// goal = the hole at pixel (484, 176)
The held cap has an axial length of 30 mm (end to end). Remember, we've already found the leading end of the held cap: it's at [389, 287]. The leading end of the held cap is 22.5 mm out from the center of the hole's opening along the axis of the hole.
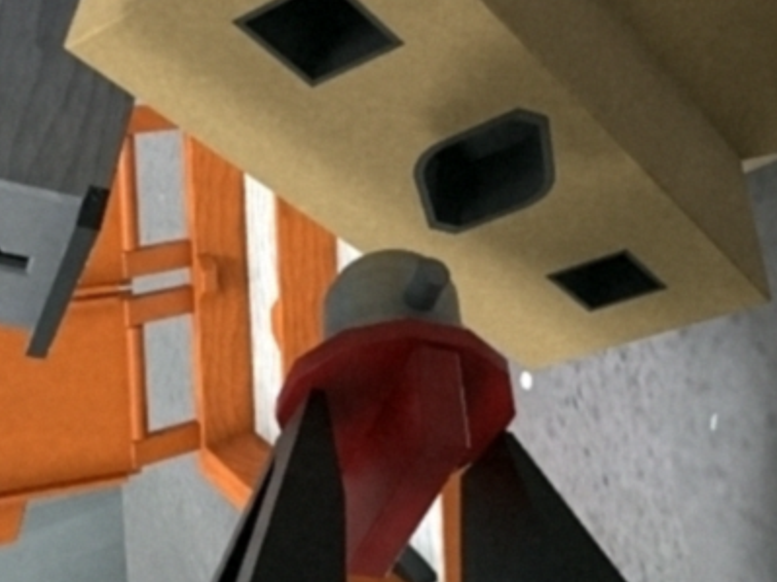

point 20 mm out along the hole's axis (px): [486, 300]
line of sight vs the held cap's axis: 48°
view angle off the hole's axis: 55°
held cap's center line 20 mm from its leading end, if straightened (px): [380, 448]
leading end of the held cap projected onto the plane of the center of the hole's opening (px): [398, 142]

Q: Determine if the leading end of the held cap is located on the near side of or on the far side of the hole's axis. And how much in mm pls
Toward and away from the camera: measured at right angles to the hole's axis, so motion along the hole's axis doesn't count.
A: 7.7 mm to the near side

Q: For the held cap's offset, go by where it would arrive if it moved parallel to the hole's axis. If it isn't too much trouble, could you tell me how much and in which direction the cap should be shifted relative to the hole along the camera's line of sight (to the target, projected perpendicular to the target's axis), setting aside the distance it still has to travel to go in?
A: 7.7 mm away from the camera

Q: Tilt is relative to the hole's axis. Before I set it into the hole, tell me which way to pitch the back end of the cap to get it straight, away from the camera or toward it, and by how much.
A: Away from the camera by 14°

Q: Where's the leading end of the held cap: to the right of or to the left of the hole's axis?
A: left

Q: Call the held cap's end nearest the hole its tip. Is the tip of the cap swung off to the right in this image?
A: No.

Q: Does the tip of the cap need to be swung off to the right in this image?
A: Yes.
